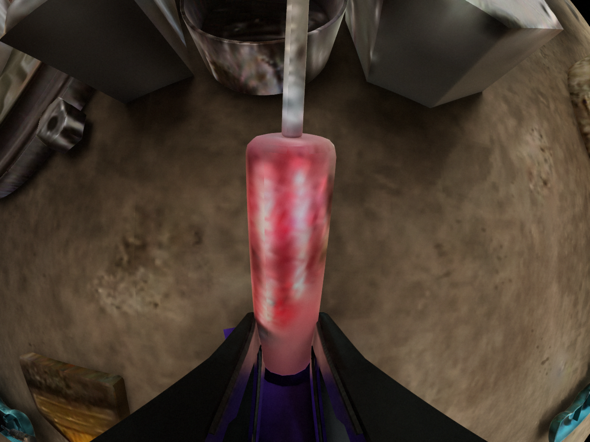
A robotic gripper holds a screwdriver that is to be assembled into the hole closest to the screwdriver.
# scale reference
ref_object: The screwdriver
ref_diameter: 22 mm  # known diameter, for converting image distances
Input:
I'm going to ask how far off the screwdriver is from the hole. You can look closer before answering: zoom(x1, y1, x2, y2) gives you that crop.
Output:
zoom(150, 100, 430, 380)
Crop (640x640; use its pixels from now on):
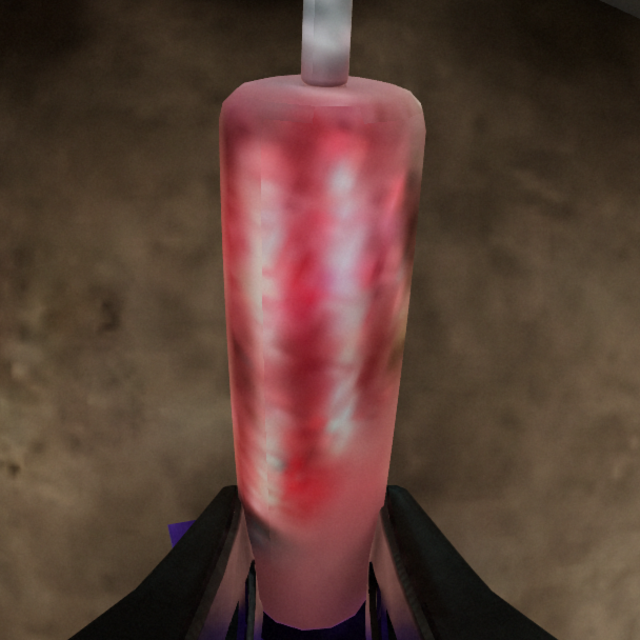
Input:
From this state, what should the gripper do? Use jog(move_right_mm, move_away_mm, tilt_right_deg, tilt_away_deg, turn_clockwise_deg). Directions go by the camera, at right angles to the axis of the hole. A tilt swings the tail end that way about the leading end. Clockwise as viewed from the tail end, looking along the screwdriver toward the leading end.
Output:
jog(0.4, -0.1, 1, 1, 0)
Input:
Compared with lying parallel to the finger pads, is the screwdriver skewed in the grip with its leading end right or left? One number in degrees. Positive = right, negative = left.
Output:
-2
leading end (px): [309, 586]
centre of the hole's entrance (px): [311, 593]
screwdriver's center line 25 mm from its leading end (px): [312, 492]
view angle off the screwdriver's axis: 35°
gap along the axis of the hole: 2.2 mm
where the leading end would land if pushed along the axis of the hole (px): [309, 593]
